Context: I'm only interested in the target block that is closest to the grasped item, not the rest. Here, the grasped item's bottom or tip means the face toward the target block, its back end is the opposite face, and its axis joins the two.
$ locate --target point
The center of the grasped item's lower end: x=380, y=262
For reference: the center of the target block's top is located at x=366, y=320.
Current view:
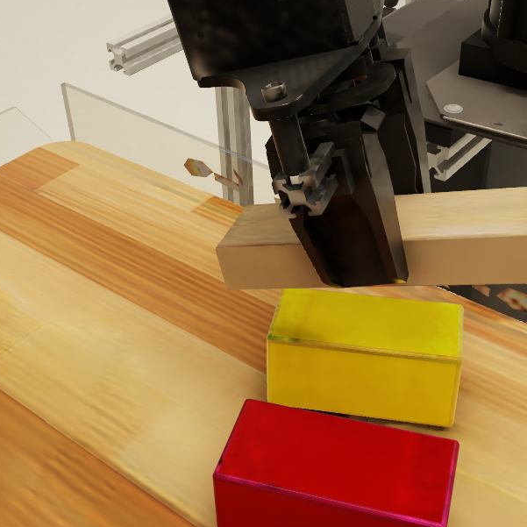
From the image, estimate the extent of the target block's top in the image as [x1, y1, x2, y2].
[265, 283, 464, 361]
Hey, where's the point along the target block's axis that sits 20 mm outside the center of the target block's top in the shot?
x=369, y=269
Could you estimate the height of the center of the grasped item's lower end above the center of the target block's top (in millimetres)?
25
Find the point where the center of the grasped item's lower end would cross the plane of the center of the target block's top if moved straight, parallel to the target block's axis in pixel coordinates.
x=376, y=325
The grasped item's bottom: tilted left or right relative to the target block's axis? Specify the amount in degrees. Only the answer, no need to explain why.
12° right
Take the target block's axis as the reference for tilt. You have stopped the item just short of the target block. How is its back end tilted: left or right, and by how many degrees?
Left, 12°
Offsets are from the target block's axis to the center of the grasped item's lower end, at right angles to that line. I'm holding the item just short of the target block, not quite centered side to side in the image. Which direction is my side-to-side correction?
Leftward.
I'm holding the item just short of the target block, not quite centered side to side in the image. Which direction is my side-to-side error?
Rightward.
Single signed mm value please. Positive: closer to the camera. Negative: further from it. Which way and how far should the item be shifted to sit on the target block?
-3
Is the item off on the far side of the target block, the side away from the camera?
No
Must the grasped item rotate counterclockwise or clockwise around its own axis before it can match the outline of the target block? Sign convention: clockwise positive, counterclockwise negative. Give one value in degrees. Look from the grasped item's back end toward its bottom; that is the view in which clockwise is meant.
-6
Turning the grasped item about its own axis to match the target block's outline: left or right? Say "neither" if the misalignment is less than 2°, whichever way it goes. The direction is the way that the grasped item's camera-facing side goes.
right
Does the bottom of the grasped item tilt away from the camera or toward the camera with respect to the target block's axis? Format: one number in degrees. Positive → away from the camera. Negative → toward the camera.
-7
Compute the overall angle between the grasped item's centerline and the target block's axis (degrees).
14
